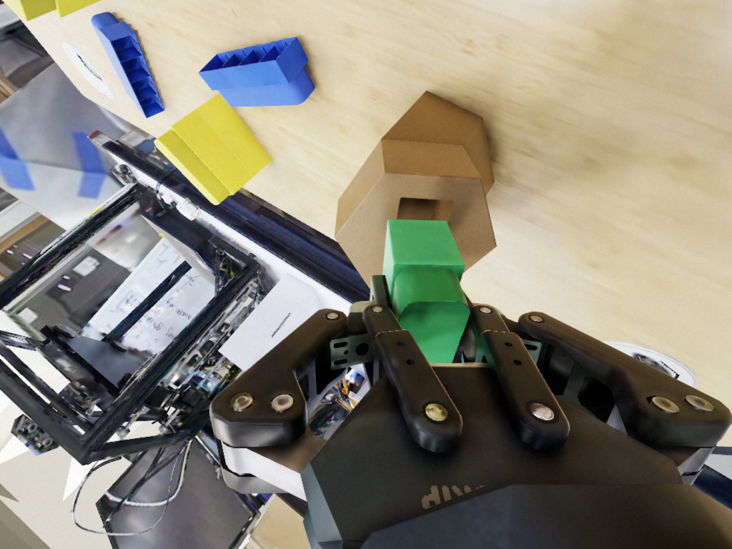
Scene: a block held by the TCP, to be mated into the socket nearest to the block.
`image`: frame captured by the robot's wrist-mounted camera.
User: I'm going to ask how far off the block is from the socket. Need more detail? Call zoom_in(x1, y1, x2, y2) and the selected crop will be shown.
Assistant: zoom_in(240, 110, 530, 400)
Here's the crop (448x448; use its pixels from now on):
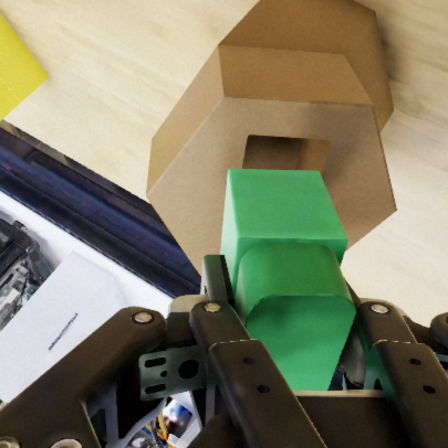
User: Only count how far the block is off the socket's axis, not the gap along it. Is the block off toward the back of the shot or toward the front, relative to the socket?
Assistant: Toward the front
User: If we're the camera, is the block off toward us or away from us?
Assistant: toward us
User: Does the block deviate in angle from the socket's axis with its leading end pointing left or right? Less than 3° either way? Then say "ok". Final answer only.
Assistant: ok
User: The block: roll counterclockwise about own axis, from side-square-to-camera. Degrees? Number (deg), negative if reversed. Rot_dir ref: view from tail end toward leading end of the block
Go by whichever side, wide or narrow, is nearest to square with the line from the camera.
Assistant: -16
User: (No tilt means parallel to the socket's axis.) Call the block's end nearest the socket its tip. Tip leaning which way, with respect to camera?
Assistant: Away from the camera.
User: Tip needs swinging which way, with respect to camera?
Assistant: Toward the camera.
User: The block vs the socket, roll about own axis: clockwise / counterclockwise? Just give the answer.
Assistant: Counterclockwise
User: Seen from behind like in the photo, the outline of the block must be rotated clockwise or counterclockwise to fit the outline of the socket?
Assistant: clockwise
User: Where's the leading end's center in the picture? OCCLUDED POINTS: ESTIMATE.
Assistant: (262, 242)
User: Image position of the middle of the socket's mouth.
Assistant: (273, 204)
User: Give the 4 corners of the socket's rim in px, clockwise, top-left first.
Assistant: (247, 134), (332, 140), (294, 259), (226, 255)
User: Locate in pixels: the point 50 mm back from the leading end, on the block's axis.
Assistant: (283, 346)
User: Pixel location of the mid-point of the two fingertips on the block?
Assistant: (266, 282)
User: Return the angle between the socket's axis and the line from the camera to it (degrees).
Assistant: 39°
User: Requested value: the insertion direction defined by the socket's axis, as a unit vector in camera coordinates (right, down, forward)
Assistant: [-0.01, -0.70, 0.72]
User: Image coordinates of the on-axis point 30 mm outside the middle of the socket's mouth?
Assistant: (283, 253)
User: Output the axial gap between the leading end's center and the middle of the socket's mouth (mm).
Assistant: 27.0 mm
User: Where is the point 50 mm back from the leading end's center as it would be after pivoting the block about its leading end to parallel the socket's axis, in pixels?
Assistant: (280, 353)
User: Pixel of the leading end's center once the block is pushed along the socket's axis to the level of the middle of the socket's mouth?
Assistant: (255, 198)
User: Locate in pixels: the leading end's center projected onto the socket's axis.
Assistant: (282, 247)
